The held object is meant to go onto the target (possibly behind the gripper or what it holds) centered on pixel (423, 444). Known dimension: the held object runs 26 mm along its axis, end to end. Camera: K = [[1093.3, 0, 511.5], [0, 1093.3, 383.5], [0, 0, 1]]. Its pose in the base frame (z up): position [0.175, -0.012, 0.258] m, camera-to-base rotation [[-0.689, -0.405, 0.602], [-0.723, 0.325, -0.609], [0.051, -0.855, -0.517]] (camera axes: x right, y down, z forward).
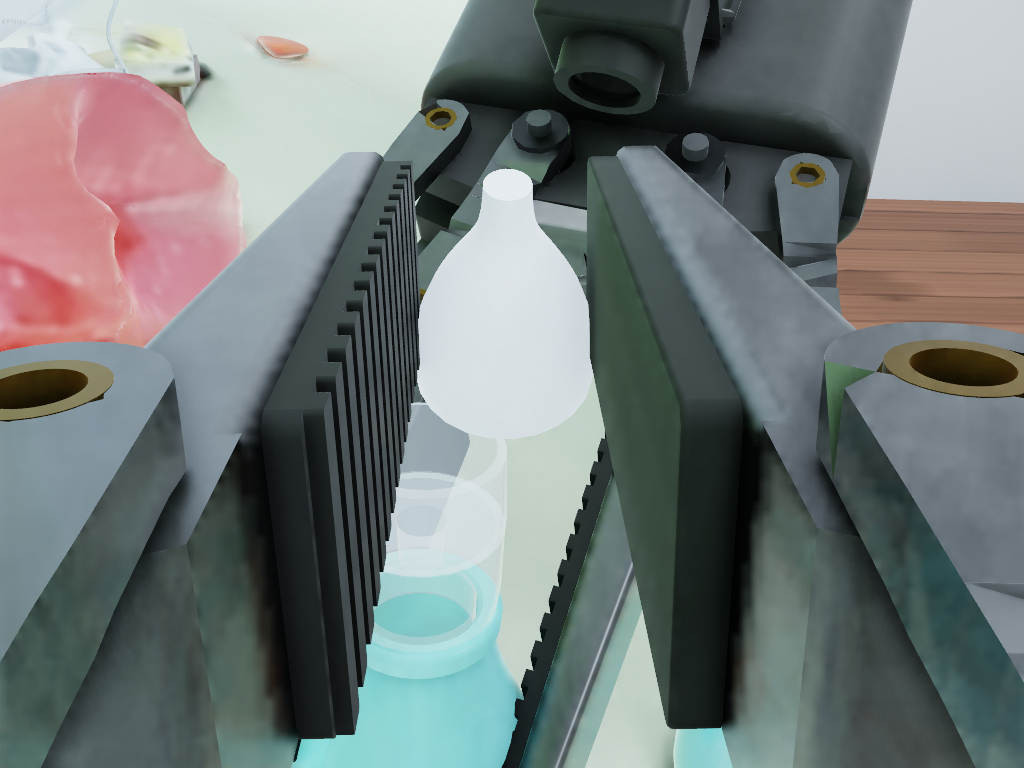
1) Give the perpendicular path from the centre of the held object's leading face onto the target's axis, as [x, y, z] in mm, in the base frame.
[4.9, 7.4, 0.0]
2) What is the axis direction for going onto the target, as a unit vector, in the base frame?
[0.00, 0.00, -1.00]
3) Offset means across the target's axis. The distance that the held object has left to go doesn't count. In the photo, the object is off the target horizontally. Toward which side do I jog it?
The left side
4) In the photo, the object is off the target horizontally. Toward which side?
The right side
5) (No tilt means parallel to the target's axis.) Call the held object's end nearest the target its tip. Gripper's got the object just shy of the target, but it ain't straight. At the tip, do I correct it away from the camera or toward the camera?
Toward
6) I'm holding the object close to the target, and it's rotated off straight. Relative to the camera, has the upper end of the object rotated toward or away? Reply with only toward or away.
toward
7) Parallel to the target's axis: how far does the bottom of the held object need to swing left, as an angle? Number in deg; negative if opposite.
2
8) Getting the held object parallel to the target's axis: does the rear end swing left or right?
right
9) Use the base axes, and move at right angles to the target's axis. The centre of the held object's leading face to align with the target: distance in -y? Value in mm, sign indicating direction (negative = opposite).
-7.4
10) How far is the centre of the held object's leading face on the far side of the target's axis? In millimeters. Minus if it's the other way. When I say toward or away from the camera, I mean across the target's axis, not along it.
1.3
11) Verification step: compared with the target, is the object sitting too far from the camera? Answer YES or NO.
YES
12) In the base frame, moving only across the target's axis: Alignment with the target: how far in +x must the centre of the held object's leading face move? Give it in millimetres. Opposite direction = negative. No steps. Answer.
4.9
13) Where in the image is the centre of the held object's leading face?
(503, 369)
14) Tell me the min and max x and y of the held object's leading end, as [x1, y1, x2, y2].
[414, 306, 592, 440]
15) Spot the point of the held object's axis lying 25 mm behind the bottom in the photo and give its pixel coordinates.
(508, 193)
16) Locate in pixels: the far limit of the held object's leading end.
(503, 306)
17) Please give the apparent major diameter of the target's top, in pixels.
170 px
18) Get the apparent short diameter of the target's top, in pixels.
96 px
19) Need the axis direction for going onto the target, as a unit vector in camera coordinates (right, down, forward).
[-0.05, 0.85, 0.52]
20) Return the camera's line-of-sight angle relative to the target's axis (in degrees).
56°
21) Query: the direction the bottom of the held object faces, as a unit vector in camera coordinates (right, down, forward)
[-0.02, 0.65, 0.76]
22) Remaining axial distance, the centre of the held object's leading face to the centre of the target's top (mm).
9.5 mm
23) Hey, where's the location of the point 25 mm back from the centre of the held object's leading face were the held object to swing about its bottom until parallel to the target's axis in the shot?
(515, 151)
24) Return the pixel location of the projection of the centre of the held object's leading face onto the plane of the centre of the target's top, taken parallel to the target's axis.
(500, 440)
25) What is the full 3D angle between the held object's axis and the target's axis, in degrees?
18°
